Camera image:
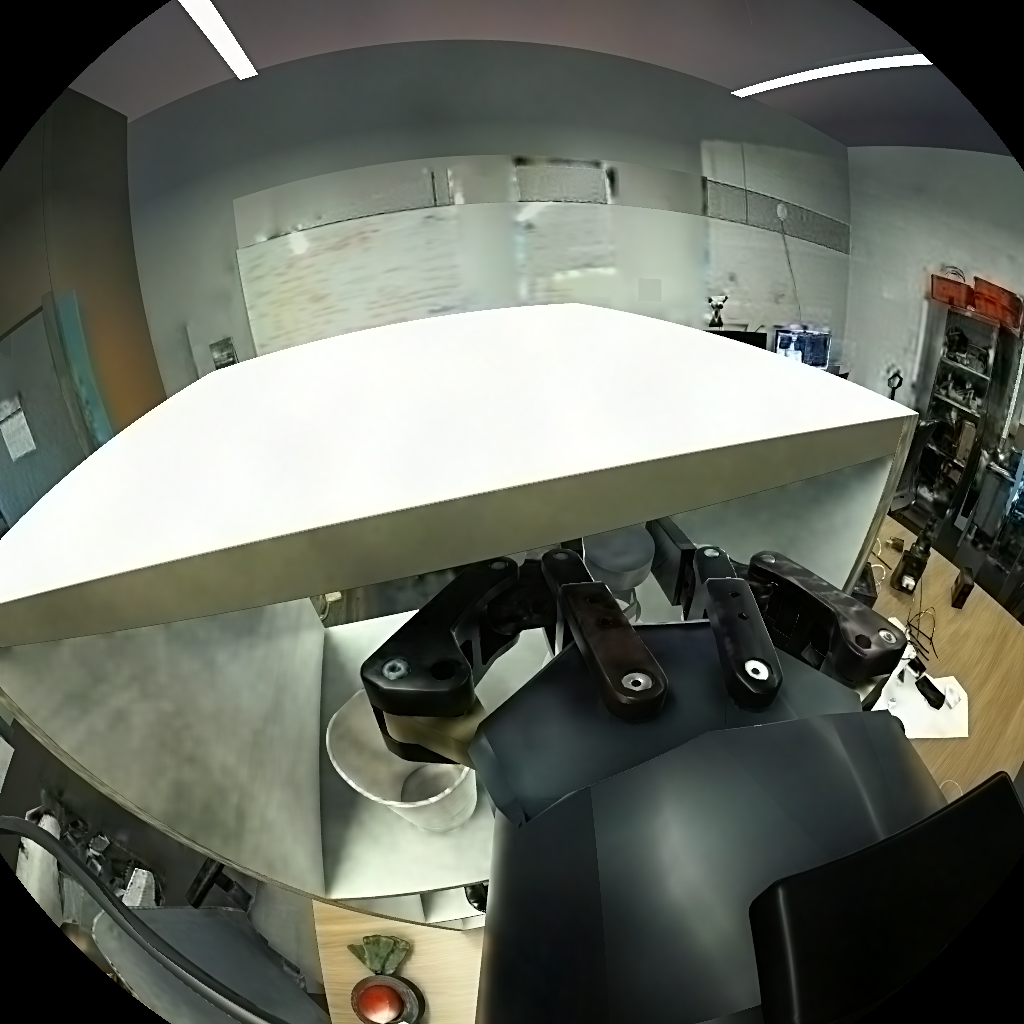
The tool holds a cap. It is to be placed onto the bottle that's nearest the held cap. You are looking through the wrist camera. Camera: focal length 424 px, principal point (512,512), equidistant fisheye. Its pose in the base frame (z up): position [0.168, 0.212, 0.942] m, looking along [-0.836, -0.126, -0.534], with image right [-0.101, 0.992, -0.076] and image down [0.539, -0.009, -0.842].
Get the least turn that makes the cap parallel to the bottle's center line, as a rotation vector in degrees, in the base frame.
[1, -10, 0]

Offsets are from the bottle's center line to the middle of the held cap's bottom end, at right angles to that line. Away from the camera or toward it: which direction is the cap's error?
Toward the camera.

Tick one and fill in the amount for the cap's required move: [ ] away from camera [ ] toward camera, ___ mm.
Away from camera, 4.5 mm

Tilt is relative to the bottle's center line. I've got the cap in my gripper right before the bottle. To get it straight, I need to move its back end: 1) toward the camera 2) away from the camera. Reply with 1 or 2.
2

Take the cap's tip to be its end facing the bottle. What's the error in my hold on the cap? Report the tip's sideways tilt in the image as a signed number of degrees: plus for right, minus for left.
-3°

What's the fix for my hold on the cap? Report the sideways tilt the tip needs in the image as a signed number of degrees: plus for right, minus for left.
3°

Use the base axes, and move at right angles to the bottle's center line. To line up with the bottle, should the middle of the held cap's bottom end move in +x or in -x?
-x

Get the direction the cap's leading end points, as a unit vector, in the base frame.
[-0.18, -0.02, -0.98]
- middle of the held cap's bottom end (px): (615,562)
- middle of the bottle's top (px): (612,595)
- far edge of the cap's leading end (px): (618,537)
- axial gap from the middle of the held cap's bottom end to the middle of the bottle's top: 22.4 mm
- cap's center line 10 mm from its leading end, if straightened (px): (617,541)
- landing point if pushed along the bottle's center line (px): (611,603)
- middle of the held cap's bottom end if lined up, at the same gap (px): (616,555)
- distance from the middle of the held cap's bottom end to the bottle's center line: 4.5 mm
